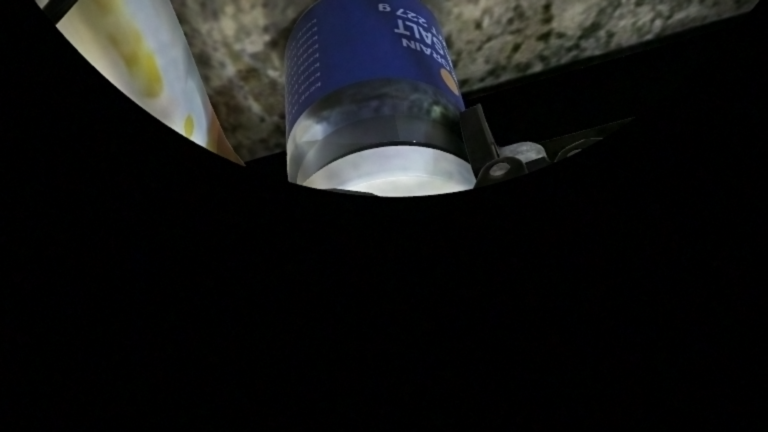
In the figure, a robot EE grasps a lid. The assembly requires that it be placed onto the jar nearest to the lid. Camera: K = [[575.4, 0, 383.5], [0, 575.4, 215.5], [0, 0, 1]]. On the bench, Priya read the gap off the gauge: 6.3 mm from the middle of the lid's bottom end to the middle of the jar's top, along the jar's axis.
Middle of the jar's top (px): [389, 207]
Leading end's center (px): [391, 224]
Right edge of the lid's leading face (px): [494, 207]
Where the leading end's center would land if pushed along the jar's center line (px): [388, 209]
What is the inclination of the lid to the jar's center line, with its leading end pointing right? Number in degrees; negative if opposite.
0.6
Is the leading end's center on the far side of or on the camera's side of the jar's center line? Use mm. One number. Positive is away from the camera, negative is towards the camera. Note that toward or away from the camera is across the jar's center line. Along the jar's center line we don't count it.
0.6
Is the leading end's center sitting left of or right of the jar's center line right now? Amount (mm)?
0.4 mm left
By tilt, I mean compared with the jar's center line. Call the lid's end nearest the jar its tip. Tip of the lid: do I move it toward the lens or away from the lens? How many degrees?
Toward the lens, 3.4°
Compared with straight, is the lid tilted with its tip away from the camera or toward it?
It's tilted with its tip away from the camera.
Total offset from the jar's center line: 0.7 mm
